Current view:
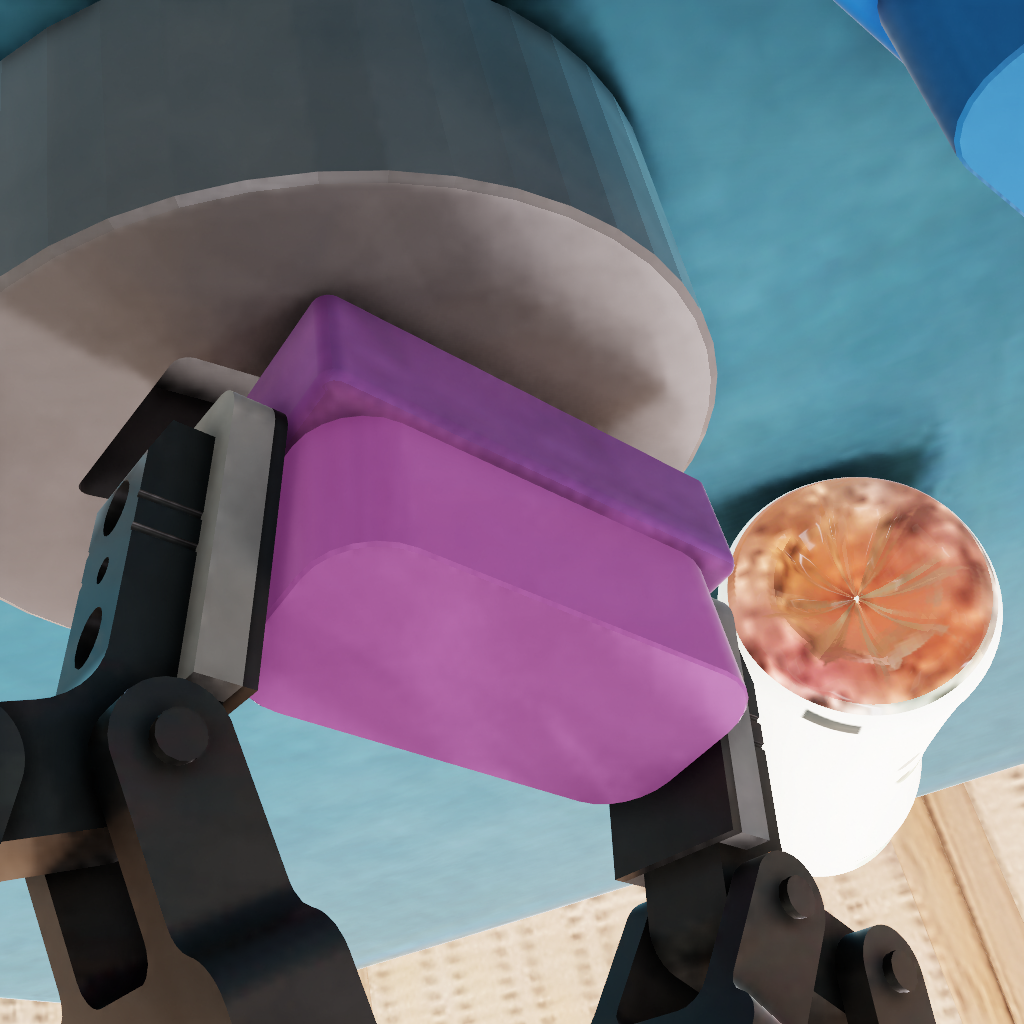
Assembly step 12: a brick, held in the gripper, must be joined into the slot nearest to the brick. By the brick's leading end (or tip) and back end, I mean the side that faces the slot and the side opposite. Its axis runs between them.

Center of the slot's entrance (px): (335, 479)
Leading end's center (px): (466, 476)
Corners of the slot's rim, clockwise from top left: (179, 353), (567, 468), (445, 567), (73, 491)
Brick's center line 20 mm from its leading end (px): (486, 579)
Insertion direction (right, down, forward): [-0.20, -0.84, 0.50]
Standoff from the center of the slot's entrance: 9.7 mm
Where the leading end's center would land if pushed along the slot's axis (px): (453, 421)
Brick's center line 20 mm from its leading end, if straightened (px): (494, 602)
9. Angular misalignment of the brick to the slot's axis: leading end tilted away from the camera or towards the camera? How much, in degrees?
16 degrees away
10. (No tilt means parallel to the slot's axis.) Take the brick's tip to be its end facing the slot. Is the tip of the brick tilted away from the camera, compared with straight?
Yes
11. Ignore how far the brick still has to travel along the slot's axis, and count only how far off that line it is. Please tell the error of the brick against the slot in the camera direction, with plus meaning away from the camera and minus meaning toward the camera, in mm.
-9.4 mm
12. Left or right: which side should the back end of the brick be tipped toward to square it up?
Right
